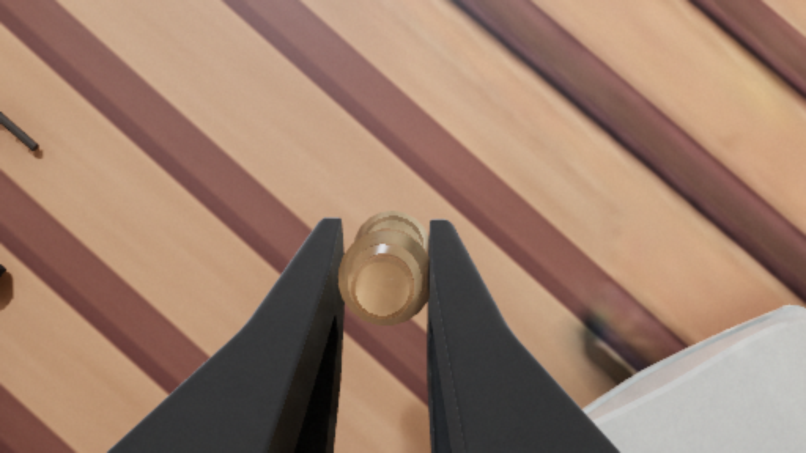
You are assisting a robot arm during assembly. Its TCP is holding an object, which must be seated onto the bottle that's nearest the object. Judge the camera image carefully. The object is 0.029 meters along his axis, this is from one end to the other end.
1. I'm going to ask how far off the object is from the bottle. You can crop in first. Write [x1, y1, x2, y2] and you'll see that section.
[300, 170, 490, 360]
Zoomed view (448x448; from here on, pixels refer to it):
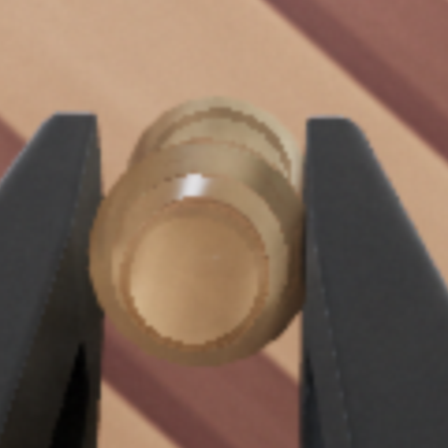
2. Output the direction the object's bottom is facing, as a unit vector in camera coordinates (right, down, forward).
[0.01, -0.02, 1.00]
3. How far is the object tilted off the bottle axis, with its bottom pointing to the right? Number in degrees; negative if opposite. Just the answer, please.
+1
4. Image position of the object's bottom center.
(206, 239)
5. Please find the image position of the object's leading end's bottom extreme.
(206, 340)
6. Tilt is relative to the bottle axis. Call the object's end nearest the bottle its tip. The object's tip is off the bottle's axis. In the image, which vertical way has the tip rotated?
Up
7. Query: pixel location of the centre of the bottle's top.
(218, 182)
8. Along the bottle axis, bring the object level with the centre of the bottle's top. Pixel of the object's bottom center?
(206, 239)
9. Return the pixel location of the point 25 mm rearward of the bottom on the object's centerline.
(195, 273)
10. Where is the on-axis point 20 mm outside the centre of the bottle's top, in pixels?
(220, 169)
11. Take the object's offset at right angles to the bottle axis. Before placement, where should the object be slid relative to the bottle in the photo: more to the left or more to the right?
It should be slid more to the right.
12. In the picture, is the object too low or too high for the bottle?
It's too low in the picture.
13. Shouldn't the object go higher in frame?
Yes
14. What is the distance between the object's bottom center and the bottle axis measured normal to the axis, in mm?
4 mm
